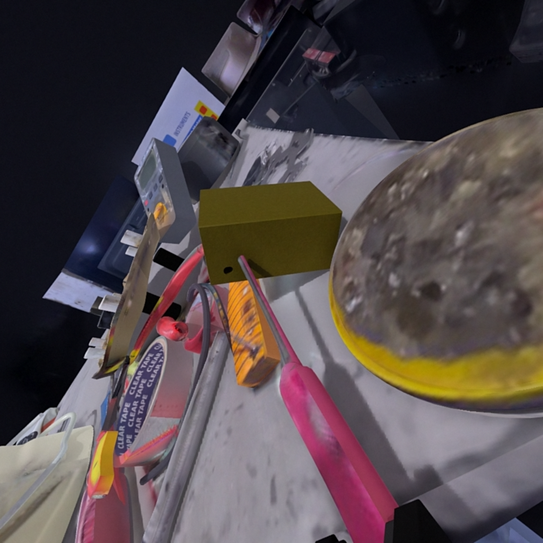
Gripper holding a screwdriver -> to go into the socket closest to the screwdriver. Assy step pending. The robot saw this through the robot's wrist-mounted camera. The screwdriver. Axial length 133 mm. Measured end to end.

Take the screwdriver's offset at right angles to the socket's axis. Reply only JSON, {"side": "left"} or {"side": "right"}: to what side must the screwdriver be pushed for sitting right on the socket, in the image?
{"side": "left"}
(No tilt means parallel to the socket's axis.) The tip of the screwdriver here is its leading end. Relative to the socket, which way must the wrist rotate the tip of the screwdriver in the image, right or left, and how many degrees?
Right, 14 degrees
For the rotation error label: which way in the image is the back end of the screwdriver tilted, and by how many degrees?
Right, 14°
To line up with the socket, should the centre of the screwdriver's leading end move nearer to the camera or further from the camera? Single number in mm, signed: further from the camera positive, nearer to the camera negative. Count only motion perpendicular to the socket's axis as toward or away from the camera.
7.5
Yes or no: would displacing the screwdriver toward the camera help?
No
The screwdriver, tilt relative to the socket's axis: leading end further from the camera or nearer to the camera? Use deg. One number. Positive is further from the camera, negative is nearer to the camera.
-13
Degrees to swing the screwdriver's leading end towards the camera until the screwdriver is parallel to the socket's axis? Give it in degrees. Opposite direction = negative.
-13
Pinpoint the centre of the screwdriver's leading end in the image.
[240, 258]
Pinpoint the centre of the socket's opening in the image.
[228, 270]
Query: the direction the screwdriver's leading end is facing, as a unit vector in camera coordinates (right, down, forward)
[-0.43, -0.69, 0.57]
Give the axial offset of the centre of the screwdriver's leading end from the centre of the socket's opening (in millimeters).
1.7 mm
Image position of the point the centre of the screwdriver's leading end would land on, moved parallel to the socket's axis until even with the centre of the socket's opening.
[240, 256]
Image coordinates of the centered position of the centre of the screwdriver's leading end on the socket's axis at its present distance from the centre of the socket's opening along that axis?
[228, 272]
